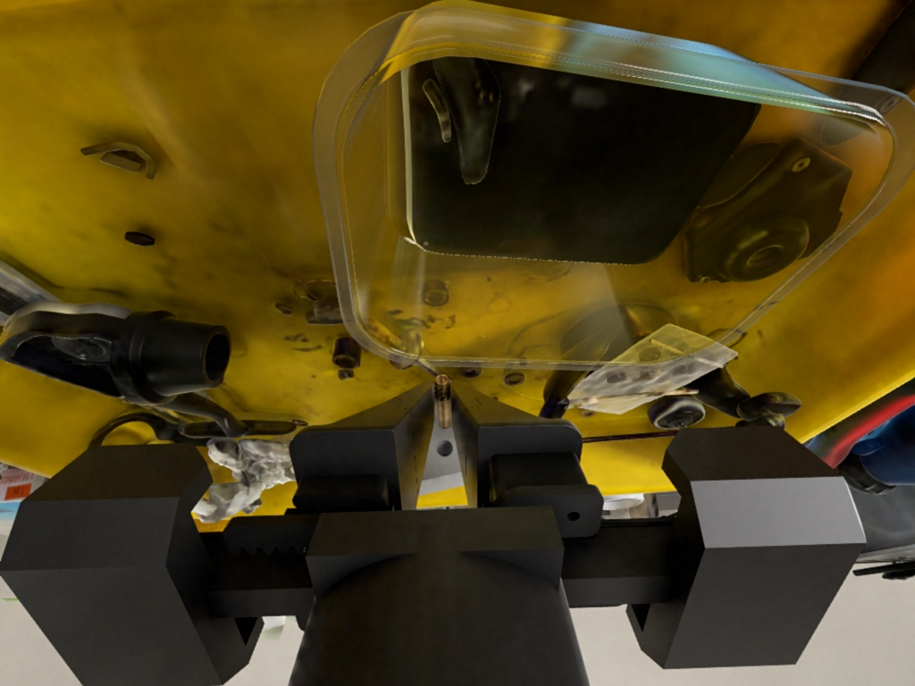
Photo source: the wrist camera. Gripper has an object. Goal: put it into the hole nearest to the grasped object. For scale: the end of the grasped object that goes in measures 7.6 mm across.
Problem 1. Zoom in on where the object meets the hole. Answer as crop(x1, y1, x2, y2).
crop(390, 370, 500, 480)
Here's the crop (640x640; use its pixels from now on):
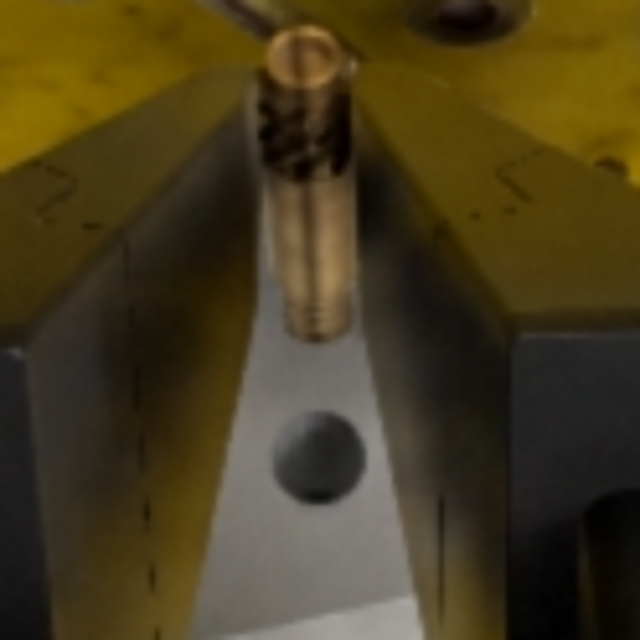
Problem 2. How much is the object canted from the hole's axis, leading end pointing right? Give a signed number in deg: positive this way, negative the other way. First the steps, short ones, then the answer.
Leading end at [317, 311]
30 mm back along its center line: [305, 82]
If it were straight, that would be at [319, 143]
The difference has a component of 15.2 px left
At about 13.16 px/mm, that's 15.2 / 13.16 = 1.2 mm
Its back end leans asin(1.2 / 30) = 2° that way, so its leading end points right
So: 2
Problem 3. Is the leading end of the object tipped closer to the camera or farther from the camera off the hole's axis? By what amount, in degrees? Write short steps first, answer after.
Leading end at [317, 311]
30 mm back along its center line: [305, 82]
If it were straight, that would be at [319, 143]
The difference has a component of 64.4 px farther from the camera
At about 11.68 px/mm, that's 64.4 / 11.68 = 5.5 mm
Its back end leans asin(5.5 / 30) = 11° that way, so its leading end points closer to the camera
So: 11° closer
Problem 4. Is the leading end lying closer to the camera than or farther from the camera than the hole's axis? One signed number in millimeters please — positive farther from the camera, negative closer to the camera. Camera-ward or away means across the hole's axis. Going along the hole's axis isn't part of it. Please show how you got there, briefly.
Leading end at [317, 311], hole at [318, 457]
Gap along the axis ≈ 12.9 mm
Pushed straight in, it lands at [317, 371]
Its miss has a component of 86.2 px farther from the camera
Scale that way ≈ 10.78 px/mm
Offset = 86.2 / 10.78 = 8.0 mm
So: 8.0
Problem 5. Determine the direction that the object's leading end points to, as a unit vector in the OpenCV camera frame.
[0.01, 0.72, 0.69]
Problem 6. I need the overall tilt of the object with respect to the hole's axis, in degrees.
11
